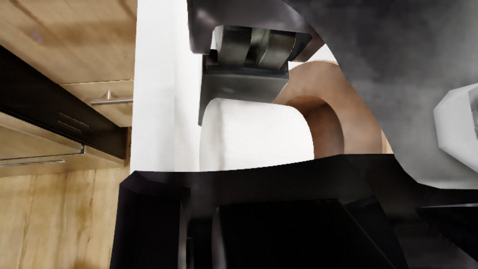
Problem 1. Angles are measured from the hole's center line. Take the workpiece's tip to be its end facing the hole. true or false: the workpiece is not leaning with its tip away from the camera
true
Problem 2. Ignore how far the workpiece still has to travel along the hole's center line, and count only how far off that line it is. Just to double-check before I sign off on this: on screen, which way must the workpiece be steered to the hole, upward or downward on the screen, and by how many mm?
Upward, 2.9 mm
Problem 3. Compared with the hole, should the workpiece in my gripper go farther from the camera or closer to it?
It should go closer to the camera.
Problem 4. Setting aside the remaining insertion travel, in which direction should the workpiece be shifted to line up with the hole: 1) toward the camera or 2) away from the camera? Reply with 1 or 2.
1
